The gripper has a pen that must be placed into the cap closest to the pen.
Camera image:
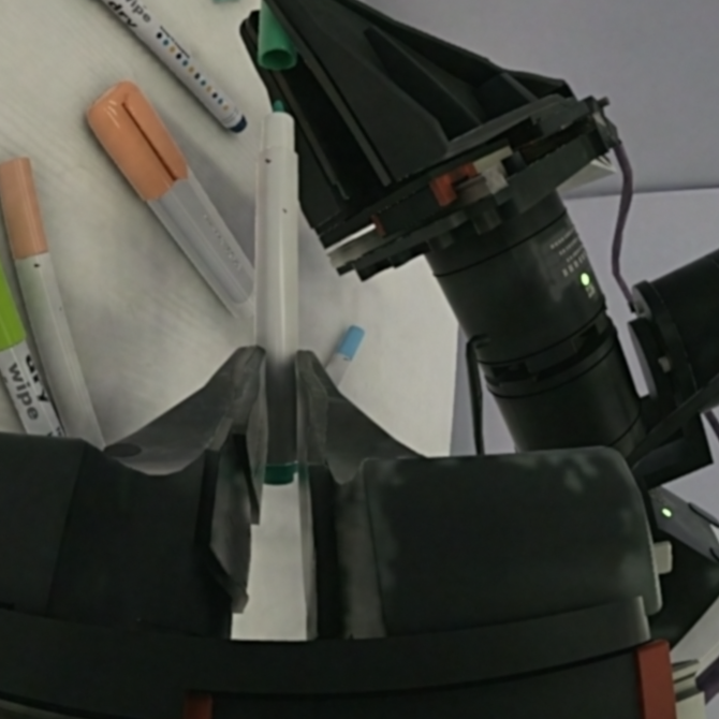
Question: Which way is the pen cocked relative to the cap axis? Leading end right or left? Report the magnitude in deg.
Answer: 0 deg
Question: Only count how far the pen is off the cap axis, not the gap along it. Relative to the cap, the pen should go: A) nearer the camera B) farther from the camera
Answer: A
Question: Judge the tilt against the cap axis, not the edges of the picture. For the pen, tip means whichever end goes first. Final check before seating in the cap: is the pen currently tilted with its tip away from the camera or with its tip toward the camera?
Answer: It is tilted with its tip 5° toward the camera.
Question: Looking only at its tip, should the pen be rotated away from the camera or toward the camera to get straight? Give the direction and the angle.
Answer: Away from the camera, 5°
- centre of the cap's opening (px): (277, 59)
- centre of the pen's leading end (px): (278, 101)
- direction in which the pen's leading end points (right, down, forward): [0.00, -0.99, 0.11]
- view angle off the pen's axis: 60 deg
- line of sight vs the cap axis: 51 deg
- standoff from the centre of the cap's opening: 14.3 mm
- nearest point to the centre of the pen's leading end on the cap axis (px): (276, 95)
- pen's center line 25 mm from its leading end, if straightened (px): (277, 172)
